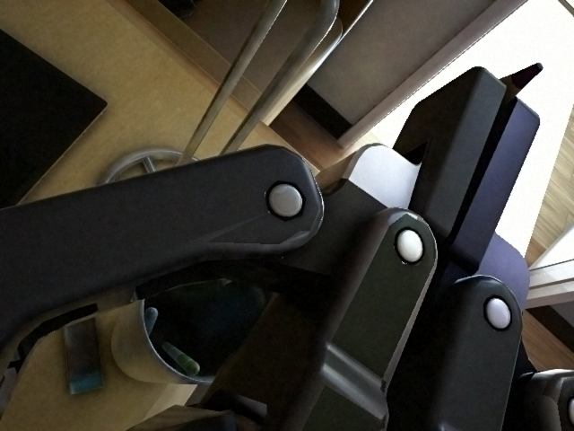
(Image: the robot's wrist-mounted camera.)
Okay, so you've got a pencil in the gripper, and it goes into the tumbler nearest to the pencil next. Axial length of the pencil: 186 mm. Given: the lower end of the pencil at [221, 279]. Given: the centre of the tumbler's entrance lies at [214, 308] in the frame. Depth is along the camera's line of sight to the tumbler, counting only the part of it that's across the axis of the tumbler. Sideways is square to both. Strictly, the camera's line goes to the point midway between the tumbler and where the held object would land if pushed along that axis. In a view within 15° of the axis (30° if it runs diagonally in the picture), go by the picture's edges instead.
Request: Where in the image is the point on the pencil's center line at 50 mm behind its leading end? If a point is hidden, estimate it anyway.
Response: [257, 255]
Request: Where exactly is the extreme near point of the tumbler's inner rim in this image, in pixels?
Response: [152, 345]
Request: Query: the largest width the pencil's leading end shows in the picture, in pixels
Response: 12 px
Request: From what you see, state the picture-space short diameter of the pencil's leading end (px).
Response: 11 px
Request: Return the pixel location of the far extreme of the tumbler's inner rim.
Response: [267, 276]
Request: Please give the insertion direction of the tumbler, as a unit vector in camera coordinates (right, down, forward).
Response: [-0.42, 0.32, 0.85]
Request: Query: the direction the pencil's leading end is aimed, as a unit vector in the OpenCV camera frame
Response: [-0.42, 0.32, 0.85]
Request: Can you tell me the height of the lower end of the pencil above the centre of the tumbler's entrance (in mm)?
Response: 24 mm
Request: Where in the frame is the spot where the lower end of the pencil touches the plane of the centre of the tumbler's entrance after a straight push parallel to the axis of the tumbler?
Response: [208, 288]
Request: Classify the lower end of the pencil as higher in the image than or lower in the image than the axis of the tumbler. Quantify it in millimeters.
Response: higher, 11 mm
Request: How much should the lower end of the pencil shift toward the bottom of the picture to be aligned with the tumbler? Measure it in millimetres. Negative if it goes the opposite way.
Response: 11
